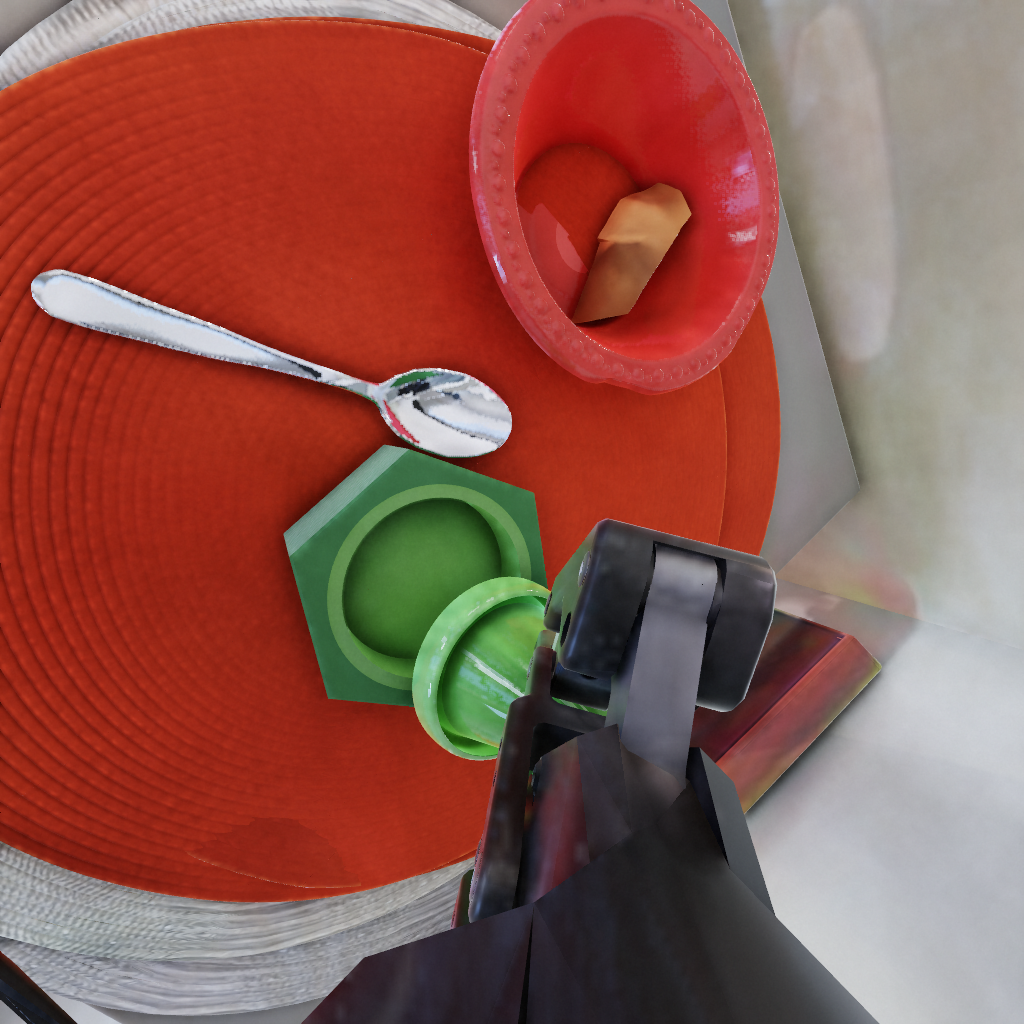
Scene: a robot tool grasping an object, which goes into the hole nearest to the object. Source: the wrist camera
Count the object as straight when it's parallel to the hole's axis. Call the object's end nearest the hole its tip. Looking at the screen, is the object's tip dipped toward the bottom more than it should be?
No
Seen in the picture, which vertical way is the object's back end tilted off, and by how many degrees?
Down, 2.4°
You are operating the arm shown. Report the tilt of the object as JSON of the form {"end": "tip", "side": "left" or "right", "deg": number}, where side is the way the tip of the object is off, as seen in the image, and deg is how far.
{"end": "tip", "side": "left", "deg": 8.6}
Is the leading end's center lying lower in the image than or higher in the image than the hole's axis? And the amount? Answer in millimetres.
Lower, 29.2 mm
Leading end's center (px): x=493, y=662
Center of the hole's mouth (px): x=438, y=589
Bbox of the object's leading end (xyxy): [410, 576, 561, 746]
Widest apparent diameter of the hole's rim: 190 px
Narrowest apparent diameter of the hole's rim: 168 px
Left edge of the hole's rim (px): x=341, y=604
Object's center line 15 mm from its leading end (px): x=515, y=679
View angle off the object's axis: 42.7 degrees
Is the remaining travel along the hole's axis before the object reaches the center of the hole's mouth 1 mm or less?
No
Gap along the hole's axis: 10.6 mm
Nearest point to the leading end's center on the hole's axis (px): x=447, y=598
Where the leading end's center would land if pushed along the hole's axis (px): x=482, y=651
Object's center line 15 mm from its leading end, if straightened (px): x=509, y=679
